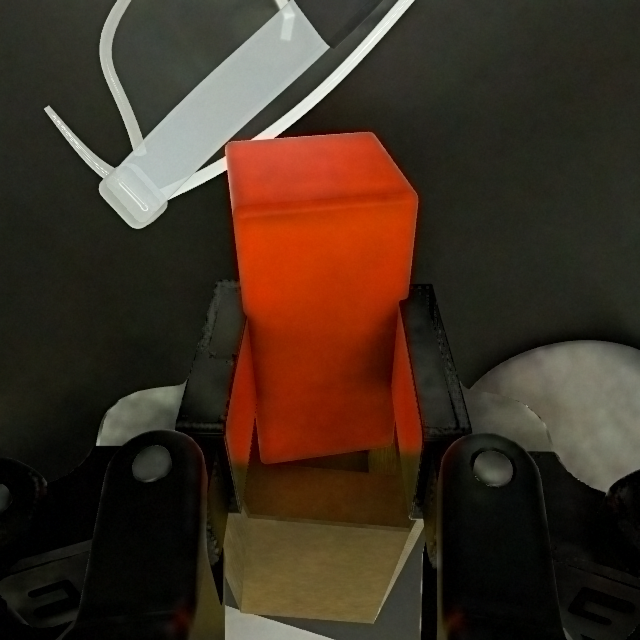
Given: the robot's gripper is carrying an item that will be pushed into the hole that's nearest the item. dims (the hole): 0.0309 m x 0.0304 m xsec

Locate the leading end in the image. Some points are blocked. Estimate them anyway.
(317, 408)

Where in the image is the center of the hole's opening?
(331, 416)

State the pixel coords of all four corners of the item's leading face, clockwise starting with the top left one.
(250, 374), (362, 360), (393, 448), (261, 468)

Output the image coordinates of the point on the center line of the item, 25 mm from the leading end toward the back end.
(315, 327)

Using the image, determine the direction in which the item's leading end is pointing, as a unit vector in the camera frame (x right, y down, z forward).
[0.01, 0.79, 0.61]

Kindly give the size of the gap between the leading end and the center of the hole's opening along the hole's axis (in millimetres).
3 mm

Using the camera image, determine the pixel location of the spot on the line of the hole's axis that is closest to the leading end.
(332, 409)

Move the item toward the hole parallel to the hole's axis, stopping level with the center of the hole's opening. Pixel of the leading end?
(315, 415)

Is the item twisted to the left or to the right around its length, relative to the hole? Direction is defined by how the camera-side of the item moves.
right

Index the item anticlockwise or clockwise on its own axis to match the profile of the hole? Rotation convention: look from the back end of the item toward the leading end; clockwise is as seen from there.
clockwise

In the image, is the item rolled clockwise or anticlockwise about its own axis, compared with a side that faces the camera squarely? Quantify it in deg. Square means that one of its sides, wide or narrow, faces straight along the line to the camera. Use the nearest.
anticlockwise, 9 degrees

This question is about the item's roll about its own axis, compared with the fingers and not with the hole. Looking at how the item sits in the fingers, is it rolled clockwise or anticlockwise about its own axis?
anticlockwise

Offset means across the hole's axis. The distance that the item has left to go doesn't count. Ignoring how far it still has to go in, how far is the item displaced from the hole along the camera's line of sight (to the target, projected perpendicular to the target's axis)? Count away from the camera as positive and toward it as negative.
-1 mm

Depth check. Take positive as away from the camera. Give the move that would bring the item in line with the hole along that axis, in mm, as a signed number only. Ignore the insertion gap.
+1

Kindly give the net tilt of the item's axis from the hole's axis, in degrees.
8 degrees

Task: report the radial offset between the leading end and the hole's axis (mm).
4 mm
